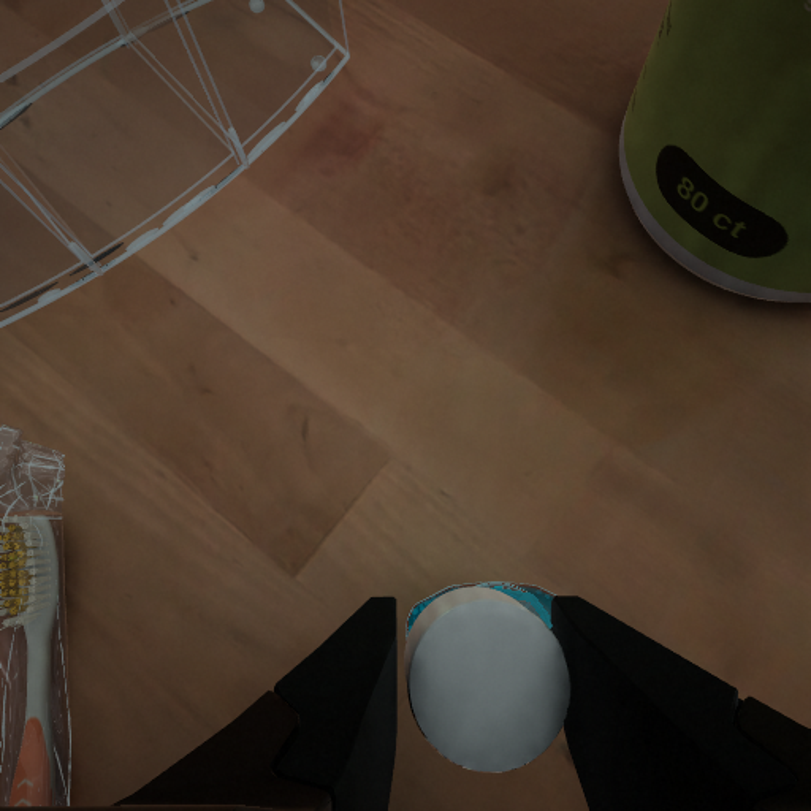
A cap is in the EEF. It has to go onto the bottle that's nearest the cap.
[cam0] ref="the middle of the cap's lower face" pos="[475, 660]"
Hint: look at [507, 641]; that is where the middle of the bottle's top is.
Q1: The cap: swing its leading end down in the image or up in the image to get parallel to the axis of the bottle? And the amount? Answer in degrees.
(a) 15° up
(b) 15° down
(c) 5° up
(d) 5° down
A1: d

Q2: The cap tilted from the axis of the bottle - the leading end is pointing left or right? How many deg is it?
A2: left, 2°

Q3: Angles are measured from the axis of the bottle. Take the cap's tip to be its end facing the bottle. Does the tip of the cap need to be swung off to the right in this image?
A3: Yes.

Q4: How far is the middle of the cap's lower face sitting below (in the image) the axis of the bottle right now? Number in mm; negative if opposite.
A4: +3

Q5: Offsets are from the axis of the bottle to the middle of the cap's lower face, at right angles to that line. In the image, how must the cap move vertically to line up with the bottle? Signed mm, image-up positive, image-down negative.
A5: +3 mm

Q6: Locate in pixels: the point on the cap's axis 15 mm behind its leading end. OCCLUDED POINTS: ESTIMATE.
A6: [486, 679]

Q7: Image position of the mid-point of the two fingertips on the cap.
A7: [478, 635]

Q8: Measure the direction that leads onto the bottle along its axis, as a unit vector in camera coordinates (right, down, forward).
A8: [0.04, 0.28, 0.96]

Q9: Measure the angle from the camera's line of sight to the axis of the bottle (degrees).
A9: 7°

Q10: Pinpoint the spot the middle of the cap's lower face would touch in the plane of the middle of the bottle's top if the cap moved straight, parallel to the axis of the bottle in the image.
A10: [474, 659]

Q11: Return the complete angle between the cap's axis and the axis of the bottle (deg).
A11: 5°

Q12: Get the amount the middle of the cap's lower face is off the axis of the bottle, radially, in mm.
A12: 6 mm
